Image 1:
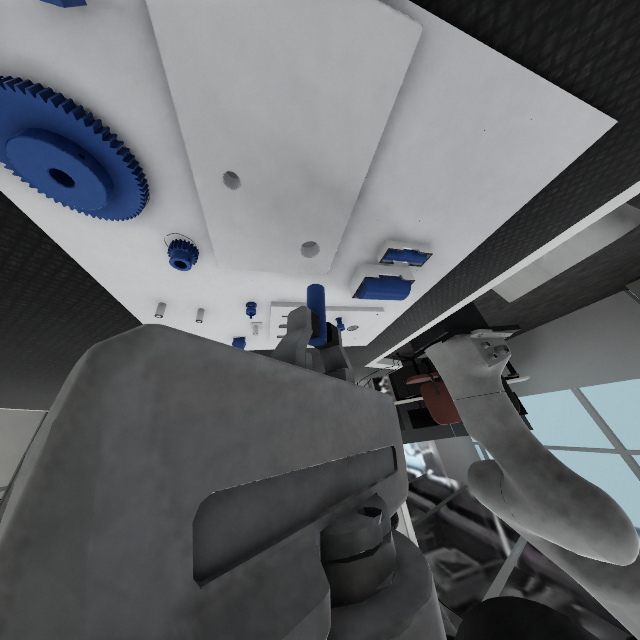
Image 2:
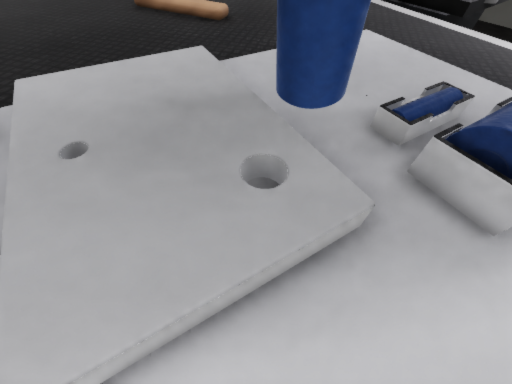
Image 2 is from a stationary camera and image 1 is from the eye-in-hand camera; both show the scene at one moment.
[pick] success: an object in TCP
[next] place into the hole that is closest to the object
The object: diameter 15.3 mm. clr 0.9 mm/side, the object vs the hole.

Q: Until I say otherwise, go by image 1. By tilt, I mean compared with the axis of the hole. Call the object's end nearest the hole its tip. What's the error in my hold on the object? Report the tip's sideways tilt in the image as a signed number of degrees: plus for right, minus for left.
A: 7°
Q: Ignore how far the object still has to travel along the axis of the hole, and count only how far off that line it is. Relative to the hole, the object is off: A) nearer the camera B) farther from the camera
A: B
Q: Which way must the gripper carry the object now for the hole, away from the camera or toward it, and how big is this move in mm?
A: Toward the camera, 11.7 mm.
